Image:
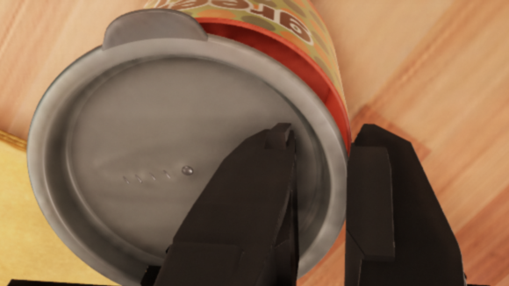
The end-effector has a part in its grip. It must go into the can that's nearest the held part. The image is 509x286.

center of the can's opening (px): (213, 153)
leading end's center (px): (193, 171)
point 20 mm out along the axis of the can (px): (202, 202)
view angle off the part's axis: 34.7°
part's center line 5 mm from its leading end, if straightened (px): (190, 184)
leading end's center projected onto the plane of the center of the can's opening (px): (200, 148)
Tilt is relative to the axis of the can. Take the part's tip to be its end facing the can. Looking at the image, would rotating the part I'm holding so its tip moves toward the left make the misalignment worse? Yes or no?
No
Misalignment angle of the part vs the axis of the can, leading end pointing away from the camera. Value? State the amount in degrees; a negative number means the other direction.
-2.5
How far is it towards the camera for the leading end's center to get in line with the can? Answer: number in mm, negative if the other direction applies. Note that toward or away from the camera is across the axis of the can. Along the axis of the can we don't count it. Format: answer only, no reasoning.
-0.5
